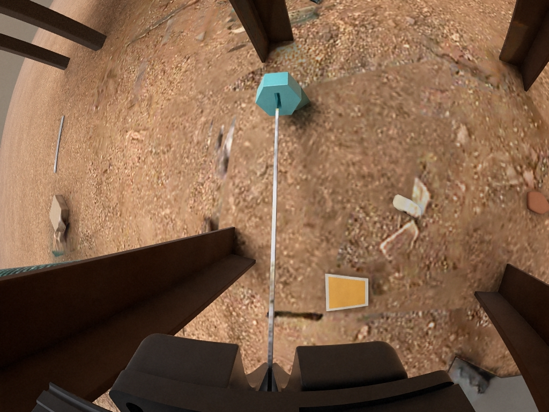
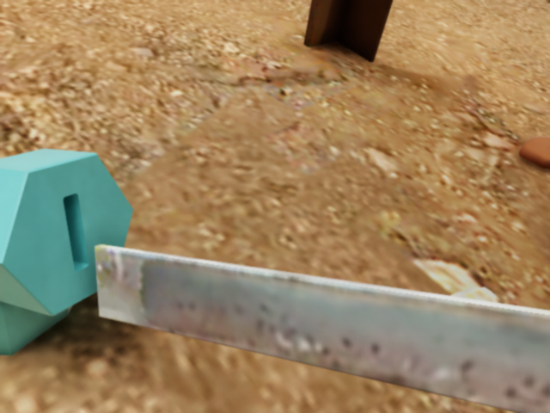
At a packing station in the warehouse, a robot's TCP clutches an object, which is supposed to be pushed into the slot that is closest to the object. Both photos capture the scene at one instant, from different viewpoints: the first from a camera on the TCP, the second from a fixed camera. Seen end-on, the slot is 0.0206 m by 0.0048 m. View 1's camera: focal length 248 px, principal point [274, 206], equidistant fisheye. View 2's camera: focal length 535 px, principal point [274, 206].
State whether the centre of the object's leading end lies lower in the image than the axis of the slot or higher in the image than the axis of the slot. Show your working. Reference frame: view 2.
Leading end at [100, 280], slot at [76, 232]
Gap along the axis ≈ 8.5 mm
Pushed straight in, it lands at [76, 275]
Its miss has a component of 41.2 px down in the image
Scale that way ≈ 3.86 px/mm
Offset = 41.2 / 3.86 = 10.7 mm
Final answer: Lower

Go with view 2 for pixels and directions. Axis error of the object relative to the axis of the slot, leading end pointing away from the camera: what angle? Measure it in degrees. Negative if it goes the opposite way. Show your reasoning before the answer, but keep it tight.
If it were straight, the object would be seen about 46° from end-on
It's seen about 46° from end-on
Its back end leans 46 - 46 = 0°
Final answer: 0

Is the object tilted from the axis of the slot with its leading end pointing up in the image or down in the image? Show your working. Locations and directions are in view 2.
Leading end at [100, 280]
50 mm back along its center line: [272, 313]
If it were straight, that would be at [270, 320]
The difference has a component of 7.8 px up in the image
At about 4.75 px/mm, that's 7.8 / 4.75 = 1.6 mm
Its back end leans asin(1.6 / 50) = 2° that way, so its leading end points down in the image
Final answer: Down

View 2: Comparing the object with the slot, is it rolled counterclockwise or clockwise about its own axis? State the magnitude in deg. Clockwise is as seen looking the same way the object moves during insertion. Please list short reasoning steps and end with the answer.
Across its leading end, its midline runs from [97, 245] to [102, 315]
Matched to the slot, that would run from [94, 246] to [105, 313]
So it's rolled about 7° clockwise
Final answer: 7° clockwise

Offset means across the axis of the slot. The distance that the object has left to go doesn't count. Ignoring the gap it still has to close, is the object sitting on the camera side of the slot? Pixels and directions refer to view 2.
No

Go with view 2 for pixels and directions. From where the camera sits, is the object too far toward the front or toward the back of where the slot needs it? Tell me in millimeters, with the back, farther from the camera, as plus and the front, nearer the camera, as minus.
+3.9 mm
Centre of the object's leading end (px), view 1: [277, 115]
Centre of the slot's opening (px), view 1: [278, 101]
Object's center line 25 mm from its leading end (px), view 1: [276, 134]
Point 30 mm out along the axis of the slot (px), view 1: [277, 123]
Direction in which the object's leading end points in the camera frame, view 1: [0.03, -0.88, 0.47]
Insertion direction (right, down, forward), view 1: [0.04, -0.90, 0.44]
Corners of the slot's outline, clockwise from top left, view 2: [62, 197], [77, 192], [89, 265], [75, 272]
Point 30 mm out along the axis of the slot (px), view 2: [166, 249]
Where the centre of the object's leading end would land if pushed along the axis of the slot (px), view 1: [277, 110]

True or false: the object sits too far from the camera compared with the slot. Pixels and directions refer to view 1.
True

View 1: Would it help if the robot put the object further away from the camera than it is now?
No
